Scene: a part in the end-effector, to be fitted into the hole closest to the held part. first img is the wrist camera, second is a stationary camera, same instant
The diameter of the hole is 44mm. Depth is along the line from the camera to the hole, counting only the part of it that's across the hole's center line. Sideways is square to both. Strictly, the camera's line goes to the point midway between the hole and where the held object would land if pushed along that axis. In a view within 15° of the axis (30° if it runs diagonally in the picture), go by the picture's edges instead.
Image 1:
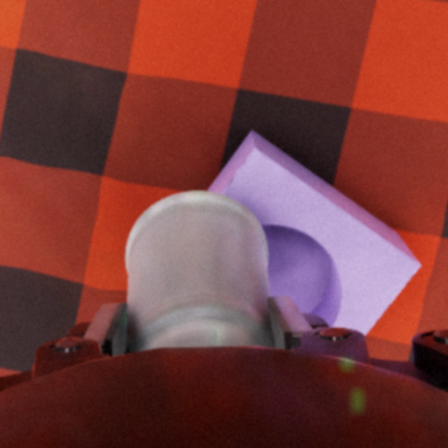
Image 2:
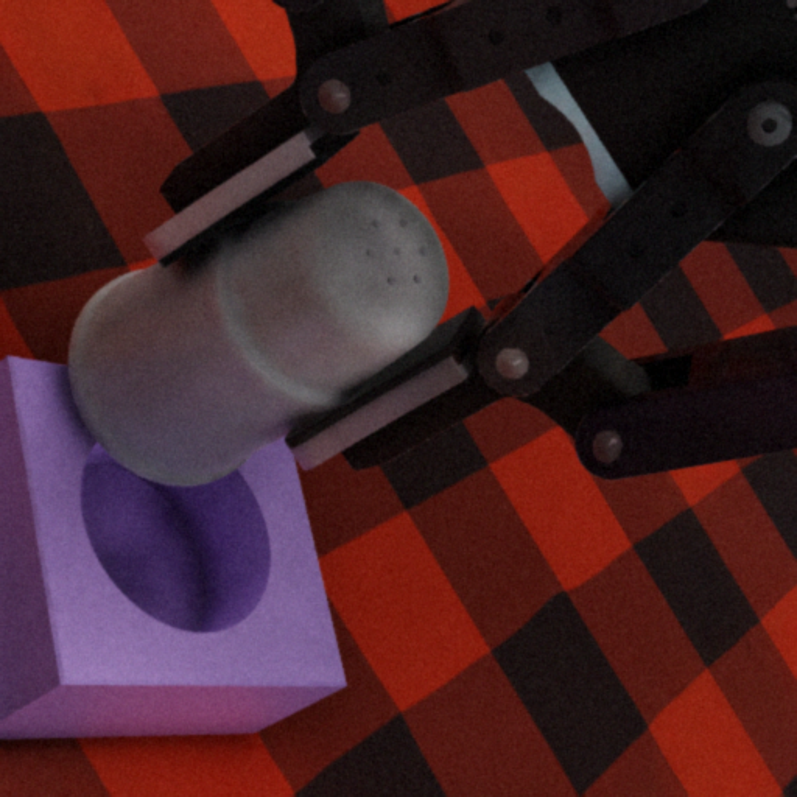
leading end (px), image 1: [196, 252]
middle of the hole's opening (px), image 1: [271, 292]
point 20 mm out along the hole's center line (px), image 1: [275, 324]
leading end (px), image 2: [168, 379]
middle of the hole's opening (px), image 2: [179, 523]
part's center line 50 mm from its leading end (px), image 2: [317, 297]
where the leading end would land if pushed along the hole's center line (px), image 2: [149, 393]
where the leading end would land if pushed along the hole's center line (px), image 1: [197, 244]
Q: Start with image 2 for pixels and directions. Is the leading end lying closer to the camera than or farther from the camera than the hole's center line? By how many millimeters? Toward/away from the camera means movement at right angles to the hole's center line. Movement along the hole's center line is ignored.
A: farther, 13.9 mm
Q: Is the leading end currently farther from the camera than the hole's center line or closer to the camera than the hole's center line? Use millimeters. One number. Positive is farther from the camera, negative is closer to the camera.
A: +13.9
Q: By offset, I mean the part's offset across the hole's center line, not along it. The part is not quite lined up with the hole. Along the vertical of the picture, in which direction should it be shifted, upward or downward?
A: Downward
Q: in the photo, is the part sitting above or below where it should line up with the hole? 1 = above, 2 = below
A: 1
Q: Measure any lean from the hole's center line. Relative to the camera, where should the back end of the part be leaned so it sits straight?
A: Away from the camera
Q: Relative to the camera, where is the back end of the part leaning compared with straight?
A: Toward the camera
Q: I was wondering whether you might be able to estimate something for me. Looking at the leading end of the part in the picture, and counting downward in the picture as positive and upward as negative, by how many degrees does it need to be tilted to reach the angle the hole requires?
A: +5°
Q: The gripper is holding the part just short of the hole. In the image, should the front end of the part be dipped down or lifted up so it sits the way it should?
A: down
